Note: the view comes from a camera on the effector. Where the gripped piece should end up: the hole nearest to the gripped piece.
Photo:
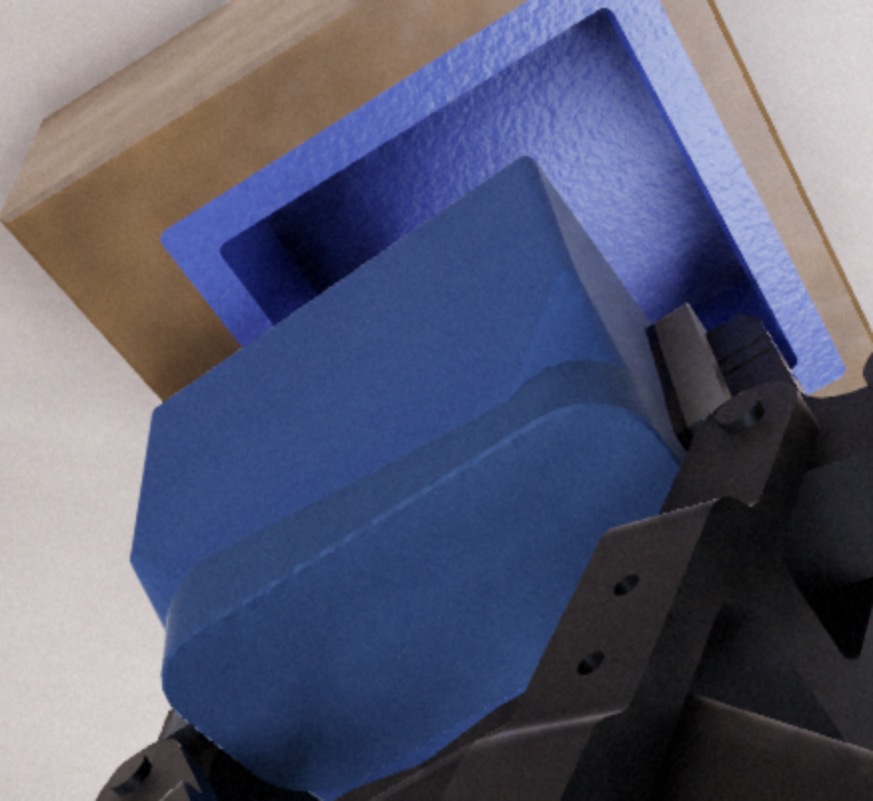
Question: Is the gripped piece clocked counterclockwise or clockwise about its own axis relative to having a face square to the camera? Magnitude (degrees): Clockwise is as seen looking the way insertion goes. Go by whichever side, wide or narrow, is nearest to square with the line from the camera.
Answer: Counterclockwise, 26 degrees
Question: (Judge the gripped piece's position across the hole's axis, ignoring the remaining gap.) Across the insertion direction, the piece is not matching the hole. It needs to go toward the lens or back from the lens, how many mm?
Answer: Toward the lens, 10.7 mm.
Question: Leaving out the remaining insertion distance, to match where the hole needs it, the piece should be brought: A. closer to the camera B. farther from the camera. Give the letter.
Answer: A
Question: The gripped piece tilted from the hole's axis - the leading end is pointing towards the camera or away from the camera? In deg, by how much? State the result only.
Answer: Towards, 1 degree
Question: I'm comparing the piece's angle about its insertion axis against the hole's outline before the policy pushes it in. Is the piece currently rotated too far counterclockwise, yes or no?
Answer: Yes.
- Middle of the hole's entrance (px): (519, 310)
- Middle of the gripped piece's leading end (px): (464, 445)
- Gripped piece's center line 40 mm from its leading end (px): (499, 638)
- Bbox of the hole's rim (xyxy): [202, 3, 800, 553]
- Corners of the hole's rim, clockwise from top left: (202, 248), (610, 3), (800, 364), (447, 553)
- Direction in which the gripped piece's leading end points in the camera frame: [-0.14, -0.55, 0.82]
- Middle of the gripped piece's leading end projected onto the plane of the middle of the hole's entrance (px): (453, 386)
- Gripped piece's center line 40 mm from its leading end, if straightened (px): (498, 633)
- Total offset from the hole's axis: 16.3 mm
